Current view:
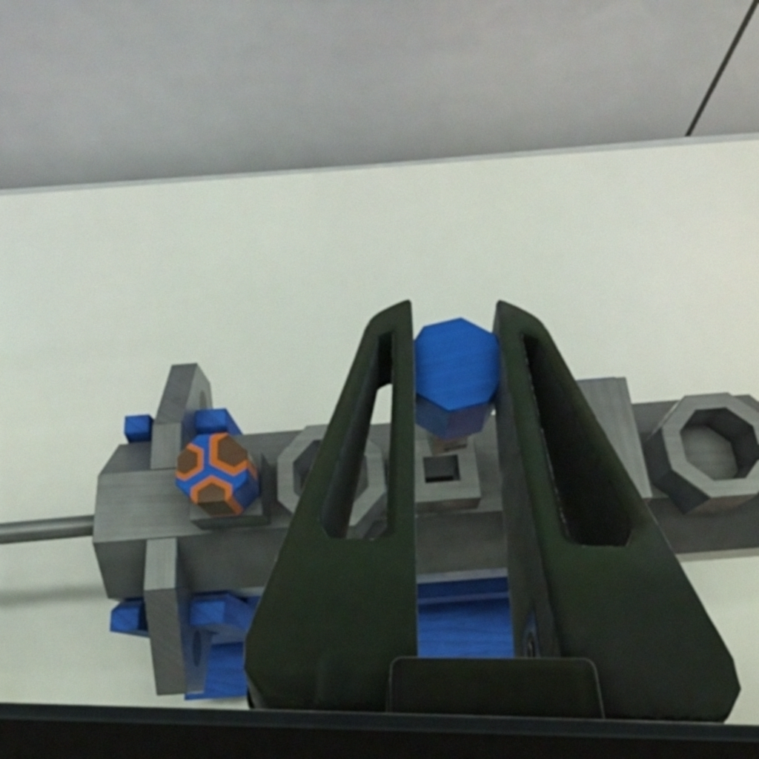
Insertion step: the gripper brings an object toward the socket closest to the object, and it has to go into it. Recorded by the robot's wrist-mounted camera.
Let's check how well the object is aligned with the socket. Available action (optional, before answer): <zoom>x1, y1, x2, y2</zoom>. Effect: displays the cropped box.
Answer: <zoom>390, 370, 520, 500</zoom>
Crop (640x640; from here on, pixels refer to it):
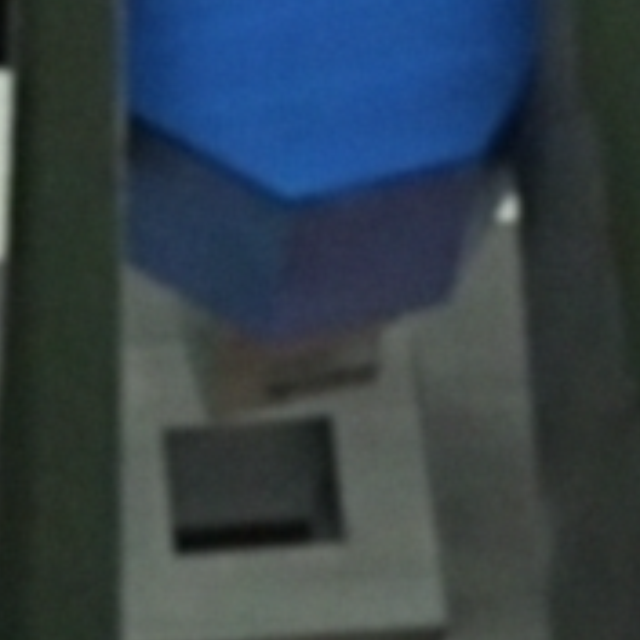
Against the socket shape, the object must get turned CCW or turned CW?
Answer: CW
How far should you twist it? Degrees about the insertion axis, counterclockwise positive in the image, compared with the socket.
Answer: -9
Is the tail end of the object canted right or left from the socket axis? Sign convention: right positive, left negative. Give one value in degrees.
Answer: -1
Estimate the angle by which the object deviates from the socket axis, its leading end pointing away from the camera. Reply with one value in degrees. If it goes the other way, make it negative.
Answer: 1
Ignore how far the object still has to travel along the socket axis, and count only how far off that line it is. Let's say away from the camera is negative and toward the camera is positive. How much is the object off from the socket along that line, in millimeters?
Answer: -1 mm
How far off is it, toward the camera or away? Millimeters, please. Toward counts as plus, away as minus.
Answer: -1 mm
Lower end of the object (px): (275, 341)
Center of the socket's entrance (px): (253, 485)
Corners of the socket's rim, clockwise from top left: (158, 427), (333, 413), (349, 544), (172, 558)
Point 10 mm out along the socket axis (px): (262, 427)
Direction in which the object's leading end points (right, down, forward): [0.05, 0.38, 0.93]
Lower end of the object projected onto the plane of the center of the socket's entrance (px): (255, 471)
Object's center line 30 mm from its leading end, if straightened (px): (316, 87)
